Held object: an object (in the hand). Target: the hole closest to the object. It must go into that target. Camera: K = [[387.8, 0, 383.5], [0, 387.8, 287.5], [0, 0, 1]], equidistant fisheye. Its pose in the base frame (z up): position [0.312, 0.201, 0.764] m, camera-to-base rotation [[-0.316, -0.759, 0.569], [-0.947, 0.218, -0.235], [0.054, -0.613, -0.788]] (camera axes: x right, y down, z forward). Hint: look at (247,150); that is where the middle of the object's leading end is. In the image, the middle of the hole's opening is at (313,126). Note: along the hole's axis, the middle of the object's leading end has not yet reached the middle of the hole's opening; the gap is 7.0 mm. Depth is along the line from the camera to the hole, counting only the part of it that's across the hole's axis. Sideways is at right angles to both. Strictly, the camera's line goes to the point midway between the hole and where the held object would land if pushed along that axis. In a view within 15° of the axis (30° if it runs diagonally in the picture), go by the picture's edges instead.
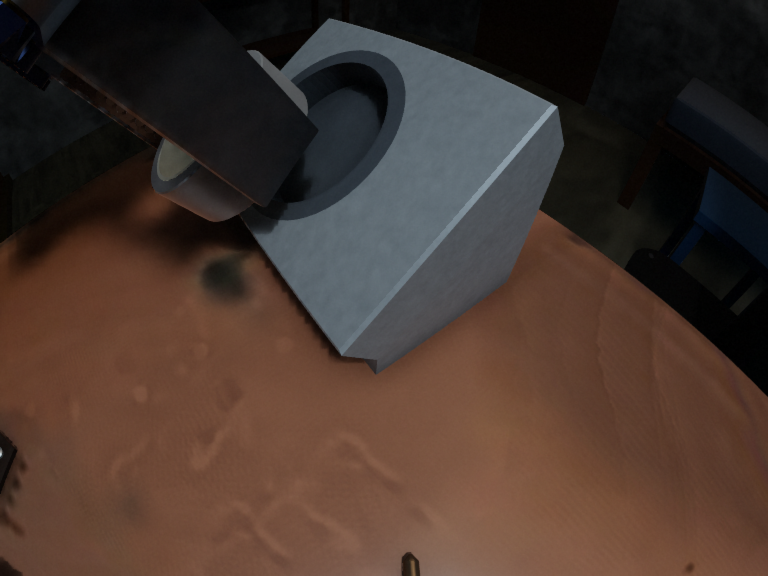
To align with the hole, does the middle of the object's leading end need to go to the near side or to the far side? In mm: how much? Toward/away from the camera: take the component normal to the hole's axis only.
near side, 9.9 mm

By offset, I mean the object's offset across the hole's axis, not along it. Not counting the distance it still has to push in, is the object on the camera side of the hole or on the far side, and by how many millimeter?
On the far side, 9.9 mm.

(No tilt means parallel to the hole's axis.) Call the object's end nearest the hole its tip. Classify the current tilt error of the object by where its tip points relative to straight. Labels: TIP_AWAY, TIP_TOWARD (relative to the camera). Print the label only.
TIP_TOWARD

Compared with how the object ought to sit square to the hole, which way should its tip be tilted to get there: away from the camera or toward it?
Away from the camera

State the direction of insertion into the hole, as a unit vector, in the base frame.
[0.18, -0.60, -0.78]

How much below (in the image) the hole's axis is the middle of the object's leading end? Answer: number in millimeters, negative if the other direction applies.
16.4

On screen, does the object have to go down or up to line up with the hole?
Up

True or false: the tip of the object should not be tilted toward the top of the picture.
False

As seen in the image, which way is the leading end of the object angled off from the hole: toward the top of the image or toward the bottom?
bottom

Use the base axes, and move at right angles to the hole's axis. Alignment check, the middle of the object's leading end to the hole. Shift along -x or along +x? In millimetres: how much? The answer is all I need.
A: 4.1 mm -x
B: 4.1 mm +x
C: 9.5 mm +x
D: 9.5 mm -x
A
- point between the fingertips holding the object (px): (236,151)
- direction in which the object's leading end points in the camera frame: [0.49, 0.30, 0.82]
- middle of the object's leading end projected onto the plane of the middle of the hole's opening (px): (263,160)
